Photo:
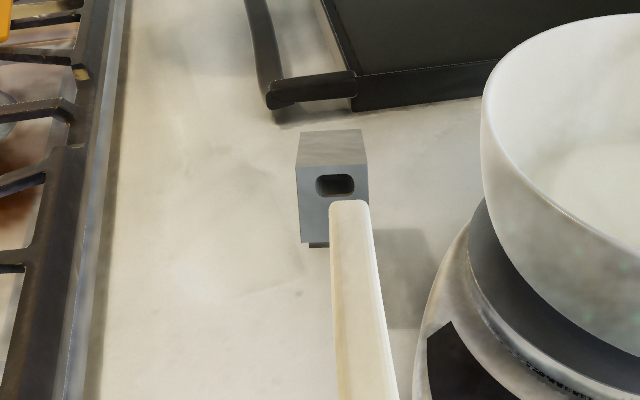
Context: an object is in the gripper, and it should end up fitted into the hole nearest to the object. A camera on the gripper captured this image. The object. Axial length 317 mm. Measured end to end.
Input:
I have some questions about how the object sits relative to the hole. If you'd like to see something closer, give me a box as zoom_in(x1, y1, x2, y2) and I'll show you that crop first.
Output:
zoom_in(250, 120, 420, 290)
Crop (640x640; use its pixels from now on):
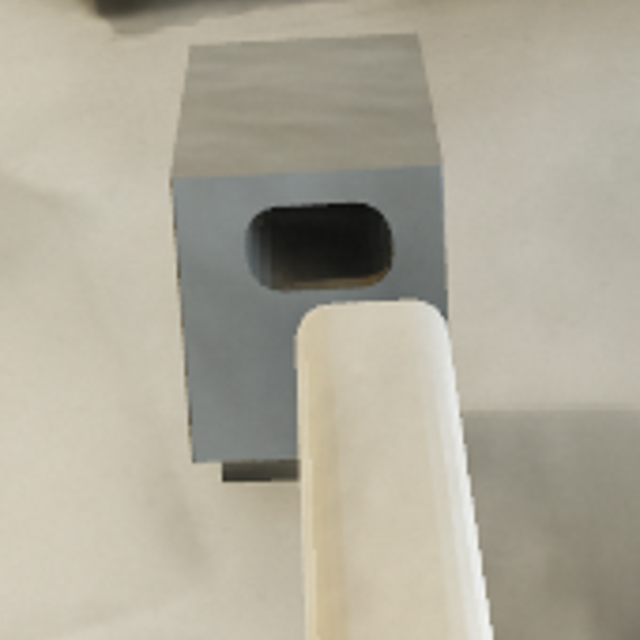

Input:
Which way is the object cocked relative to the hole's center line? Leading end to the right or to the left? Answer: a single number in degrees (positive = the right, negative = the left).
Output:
-0.7
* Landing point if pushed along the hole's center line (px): (363, 244)

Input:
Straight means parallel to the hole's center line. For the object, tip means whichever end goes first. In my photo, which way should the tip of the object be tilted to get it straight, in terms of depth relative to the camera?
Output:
Away from the camera

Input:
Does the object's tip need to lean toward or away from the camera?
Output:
It needs to lean away from the camera.
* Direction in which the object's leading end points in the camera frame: [-0.01, -0.50, 0.86]
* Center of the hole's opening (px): (319, 247)
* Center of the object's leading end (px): (370, 325)
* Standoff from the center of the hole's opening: 24 mm
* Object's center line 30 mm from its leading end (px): (387, 496)
